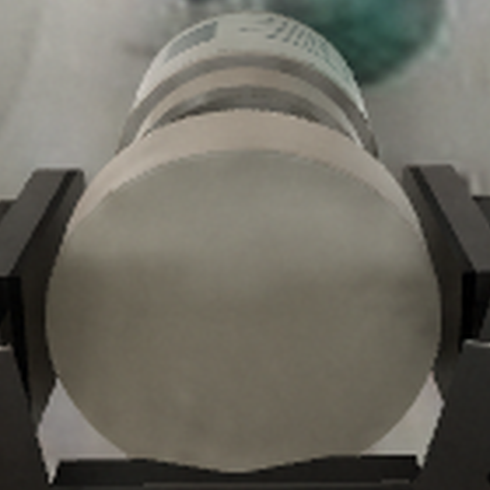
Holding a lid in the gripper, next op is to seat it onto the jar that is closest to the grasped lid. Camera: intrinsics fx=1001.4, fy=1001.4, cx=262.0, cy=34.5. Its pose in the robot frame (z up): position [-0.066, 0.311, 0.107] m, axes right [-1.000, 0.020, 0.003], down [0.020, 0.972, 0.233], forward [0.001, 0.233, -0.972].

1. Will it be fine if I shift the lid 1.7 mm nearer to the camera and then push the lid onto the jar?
Not yet. That move goes the wrong way. Tilt the lid's tail end 4.6° nearer to the camera, pivoting on its leading end. Move the lid 1.7 mm further from the camera. Then push it straight on.
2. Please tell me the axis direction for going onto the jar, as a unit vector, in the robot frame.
[0.00, 0.00, -1.00]
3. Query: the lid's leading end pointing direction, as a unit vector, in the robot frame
[0.00, -0.08, -1.00]
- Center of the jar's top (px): (246, 207)
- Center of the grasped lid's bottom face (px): (244, 278)
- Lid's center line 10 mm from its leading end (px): (243, 320)
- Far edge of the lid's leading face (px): (239, 429)
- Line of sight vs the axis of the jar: 23.3°
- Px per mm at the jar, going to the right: 6.0
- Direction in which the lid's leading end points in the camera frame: [-0.01, -0.31, 0.95]
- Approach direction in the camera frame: [0.00, -0.23, 0.97]
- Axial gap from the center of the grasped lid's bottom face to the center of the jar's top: 28.4 mm
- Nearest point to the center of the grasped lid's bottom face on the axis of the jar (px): (244, 289)
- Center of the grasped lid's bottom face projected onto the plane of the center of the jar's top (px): (247, 198)
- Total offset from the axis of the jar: 1.7 mm
